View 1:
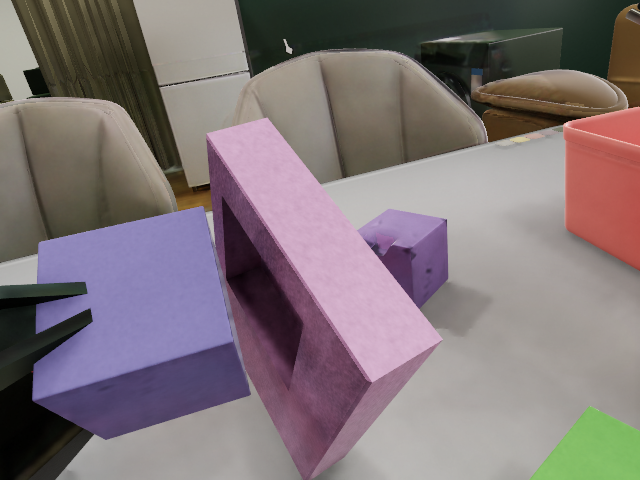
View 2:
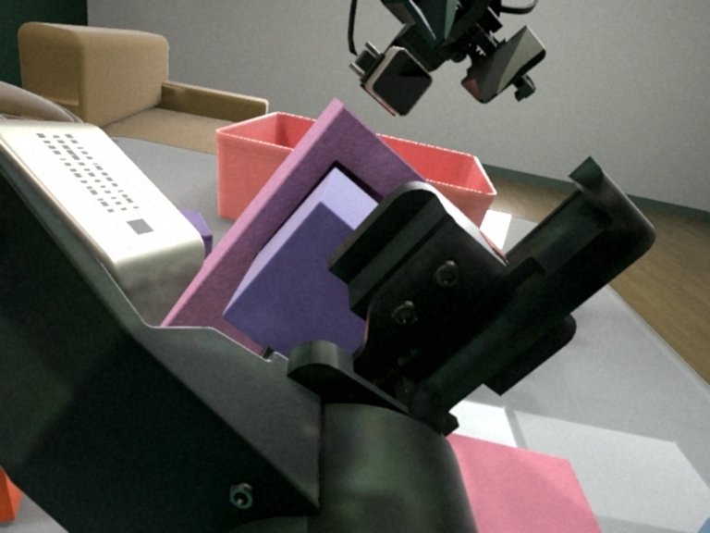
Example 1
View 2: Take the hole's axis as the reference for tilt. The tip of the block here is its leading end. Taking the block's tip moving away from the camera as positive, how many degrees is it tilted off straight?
9°
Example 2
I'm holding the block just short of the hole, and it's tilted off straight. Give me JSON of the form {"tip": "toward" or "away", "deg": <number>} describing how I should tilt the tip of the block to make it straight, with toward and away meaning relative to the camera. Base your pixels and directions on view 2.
{"tip": "toward", "deg": 9}
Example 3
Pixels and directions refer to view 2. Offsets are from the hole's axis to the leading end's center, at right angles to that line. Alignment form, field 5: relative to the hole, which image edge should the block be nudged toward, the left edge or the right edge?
Right edge
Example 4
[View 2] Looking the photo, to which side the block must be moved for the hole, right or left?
Right
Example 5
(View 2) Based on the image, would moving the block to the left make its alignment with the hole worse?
Yes
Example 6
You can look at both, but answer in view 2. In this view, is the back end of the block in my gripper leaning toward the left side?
Yes
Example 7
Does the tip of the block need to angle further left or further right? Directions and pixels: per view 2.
Further left
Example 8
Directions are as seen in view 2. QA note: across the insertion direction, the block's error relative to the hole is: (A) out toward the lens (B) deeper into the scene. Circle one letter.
A
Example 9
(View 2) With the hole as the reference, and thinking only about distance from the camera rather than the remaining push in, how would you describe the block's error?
Closer to the camera than the target
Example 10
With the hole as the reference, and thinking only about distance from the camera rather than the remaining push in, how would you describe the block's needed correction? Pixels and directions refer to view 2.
Further from the camera
